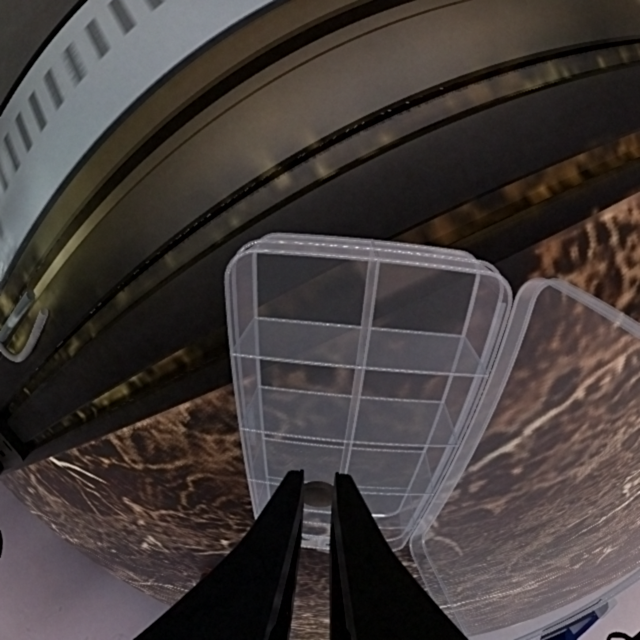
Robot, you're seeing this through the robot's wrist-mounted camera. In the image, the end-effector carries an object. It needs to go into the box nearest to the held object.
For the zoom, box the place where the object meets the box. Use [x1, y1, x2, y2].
[190, 340, 460, 610]
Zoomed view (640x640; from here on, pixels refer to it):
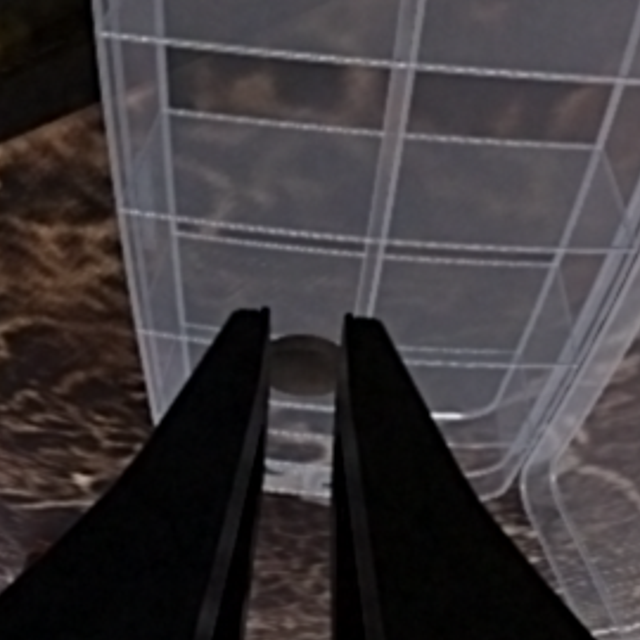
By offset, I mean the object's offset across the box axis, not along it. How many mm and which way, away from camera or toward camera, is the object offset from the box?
10.4 mm away from the camera.
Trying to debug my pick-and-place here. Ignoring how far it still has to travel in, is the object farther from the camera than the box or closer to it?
Farther
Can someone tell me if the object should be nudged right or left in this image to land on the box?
It should be nudged left.
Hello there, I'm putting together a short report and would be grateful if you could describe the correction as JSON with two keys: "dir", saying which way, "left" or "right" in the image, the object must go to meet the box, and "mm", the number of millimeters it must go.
{"dir": "left", "mm": 8.4}
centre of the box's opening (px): (248, 293)
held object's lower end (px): (305, 352)
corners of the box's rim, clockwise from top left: (123, 212), (379, 243), (358, 357), (141, 329)
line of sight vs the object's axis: 56°
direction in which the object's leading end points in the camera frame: [0.07, -0.44, 0.89]
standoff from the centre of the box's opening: 0.7 mm
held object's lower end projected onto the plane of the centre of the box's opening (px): (305, 348)
